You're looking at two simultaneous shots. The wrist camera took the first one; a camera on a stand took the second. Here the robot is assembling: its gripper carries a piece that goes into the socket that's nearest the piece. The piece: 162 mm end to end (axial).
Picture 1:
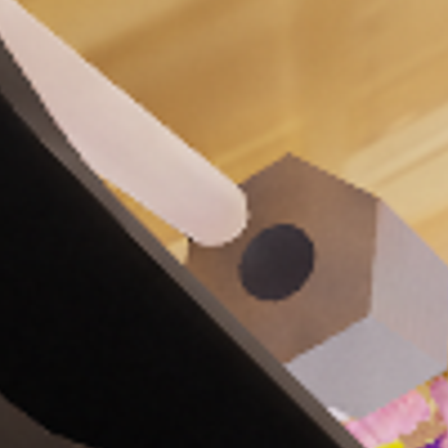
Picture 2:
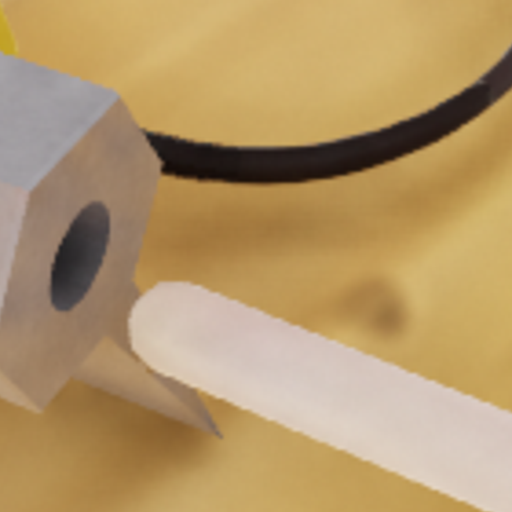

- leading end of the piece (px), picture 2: (137, 311)
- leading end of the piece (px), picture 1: (227, 222)
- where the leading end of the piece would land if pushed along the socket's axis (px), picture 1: (239, 230)
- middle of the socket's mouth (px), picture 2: (80, 257)
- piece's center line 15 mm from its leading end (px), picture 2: (298, 380)
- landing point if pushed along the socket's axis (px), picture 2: (97, 296)
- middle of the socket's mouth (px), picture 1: (276, 262)
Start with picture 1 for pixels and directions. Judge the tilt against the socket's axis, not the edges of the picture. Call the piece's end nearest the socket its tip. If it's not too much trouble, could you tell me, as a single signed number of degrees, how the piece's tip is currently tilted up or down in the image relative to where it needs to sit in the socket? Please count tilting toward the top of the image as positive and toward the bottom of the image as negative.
-2.6°
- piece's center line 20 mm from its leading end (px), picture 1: (151, 162)
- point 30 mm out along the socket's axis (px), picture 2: (420, 386)
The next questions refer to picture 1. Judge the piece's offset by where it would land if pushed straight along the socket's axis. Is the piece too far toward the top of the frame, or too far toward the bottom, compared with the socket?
Too far toward the top
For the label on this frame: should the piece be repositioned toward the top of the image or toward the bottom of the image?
Bottom
